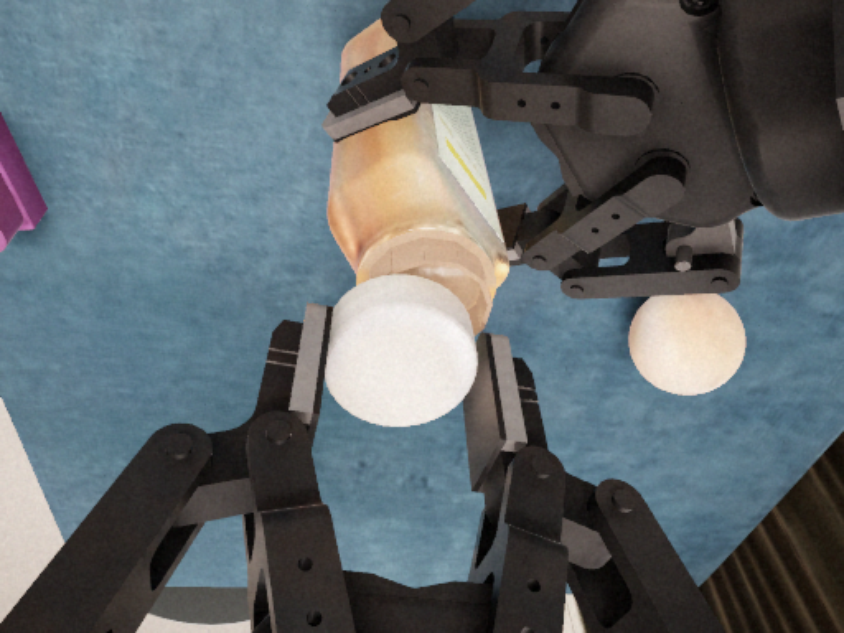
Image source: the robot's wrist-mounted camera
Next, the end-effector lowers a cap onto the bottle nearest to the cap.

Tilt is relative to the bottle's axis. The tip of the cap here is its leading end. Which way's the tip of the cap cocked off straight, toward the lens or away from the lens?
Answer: Away
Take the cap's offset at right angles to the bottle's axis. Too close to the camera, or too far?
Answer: Too far.
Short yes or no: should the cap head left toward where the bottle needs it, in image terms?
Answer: No
